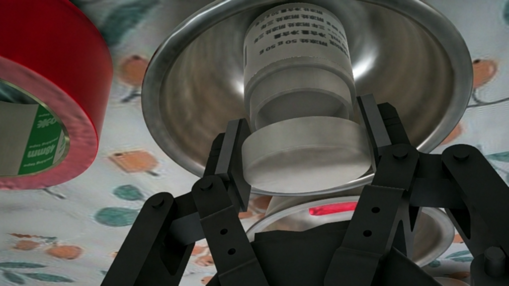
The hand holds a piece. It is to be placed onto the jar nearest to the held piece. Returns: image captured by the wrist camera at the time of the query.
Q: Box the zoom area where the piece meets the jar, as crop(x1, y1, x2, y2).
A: crop(250, 20, 460, 230)
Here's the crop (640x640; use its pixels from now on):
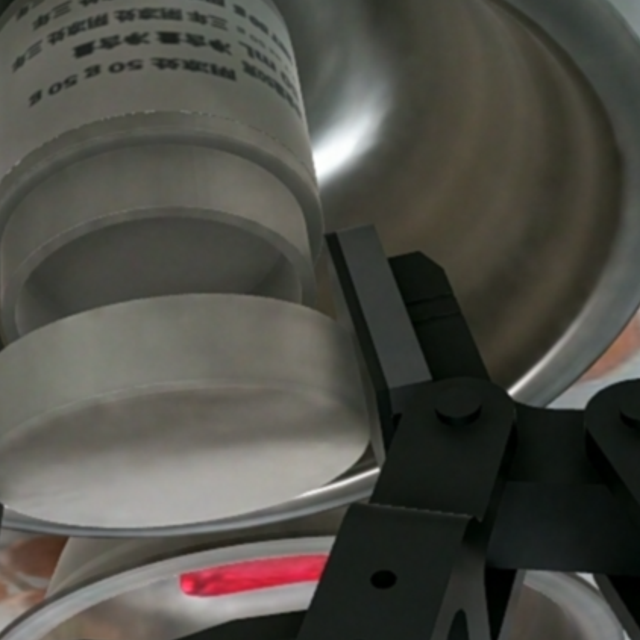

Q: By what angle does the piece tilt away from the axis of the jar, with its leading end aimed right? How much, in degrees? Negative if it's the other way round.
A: -1.6

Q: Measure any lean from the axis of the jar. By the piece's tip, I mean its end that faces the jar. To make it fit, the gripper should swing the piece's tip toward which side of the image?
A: Right

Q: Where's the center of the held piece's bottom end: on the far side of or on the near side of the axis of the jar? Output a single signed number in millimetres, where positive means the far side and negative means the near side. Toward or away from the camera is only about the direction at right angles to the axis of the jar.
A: 3

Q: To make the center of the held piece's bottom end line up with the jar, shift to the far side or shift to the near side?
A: Near side

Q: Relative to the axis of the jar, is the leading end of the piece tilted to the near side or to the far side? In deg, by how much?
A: Near side, 12.1°

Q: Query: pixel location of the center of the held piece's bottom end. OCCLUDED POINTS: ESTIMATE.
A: [163, 380]

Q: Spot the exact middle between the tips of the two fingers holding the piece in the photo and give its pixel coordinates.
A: [163, 328]

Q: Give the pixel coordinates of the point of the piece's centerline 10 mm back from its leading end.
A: [172, 450]

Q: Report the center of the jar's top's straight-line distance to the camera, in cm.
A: 20.6 cm

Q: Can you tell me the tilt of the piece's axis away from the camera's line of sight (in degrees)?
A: 66.5°

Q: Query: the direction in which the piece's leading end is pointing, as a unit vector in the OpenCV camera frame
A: [-0.07, -0.91, 0.41]

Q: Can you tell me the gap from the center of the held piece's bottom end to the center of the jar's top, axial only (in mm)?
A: 9 mm

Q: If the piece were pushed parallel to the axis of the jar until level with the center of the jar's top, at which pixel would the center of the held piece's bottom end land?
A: [158, 326]
